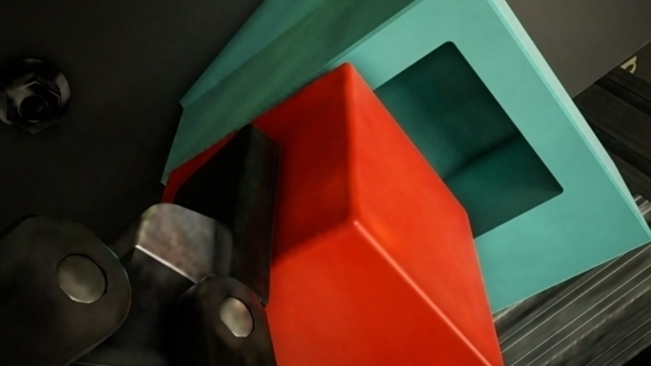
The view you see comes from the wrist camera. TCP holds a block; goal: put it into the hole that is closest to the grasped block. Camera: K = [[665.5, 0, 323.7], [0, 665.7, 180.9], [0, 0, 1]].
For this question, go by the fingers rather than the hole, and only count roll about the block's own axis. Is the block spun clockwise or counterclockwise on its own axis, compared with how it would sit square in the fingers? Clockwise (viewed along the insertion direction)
Clockwise

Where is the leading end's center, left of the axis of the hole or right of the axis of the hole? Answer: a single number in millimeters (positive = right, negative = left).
-21

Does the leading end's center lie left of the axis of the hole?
Yes

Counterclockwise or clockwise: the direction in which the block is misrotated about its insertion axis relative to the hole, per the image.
clockwise

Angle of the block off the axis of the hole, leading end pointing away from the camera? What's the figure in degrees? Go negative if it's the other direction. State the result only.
0

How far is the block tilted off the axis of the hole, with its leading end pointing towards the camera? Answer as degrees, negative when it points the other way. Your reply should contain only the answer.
0

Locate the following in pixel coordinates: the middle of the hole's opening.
(417, 177)

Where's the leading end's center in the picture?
(321, 192)

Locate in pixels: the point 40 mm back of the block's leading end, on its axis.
(319, 344)

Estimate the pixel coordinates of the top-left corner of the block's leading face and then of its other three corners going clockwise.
(167, 171), (348, 57), (468, 211), (301, 292)

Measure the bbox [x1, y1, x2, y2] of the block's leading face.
[167, 57, 468, 292]

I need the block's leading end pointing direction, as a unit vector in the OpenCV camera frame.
[0.00, -0.63, 0.78]

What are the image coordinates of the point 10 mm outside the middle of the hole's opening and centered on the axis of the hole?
(421, 207)

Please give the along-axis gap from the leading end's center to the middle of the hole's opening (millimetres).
5 mm

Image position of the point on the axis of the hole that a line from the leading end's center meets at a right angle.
(419, 191)

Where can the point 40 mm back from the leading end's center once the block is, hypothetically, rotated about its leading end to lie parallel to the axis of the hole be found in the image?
(318, 344)

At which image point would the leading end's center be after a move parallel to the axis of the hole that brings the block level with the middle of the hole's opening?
(321, 177)

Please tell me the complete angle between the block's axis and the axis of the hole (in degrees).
0°
